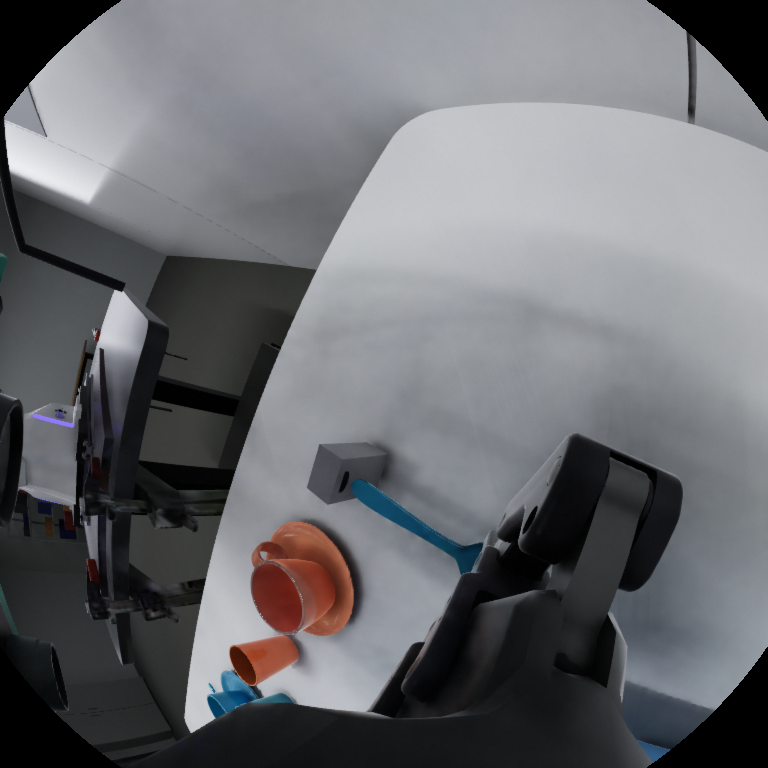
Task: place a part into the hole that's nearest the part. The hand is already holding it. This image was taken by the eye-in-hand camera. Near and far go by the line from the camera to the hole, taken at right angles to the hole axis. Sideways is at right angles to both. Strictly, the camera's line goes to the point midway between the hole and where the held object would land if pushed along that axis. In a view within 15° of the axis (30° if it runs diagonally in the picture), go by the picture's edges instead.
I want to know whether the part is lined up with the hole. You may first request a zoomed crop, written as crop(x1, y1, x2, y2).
crop(320, 450, 420, 550)
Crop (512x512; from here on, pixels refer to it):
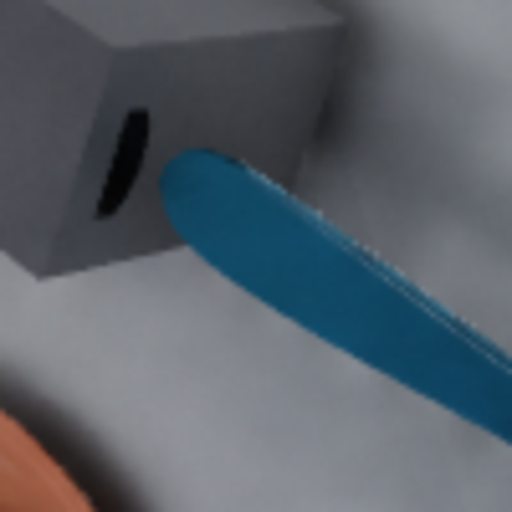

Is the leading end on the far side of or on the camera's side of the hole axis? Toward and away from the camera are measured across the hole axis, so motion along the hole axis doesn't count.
Far side

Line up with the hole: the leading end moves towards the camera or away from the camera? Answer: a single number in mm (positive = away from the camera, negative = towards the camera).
-2

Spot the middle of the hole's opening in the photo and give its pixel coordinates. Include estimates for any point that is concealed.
[126, 163]

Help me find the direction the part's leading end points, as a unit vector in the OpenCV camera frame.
[-0.76, -0.31, 0.56]

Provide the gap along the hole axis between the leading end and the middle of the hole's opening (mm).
4

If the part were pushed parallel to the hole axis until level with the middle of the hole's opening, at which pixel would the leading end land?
[146, 156]
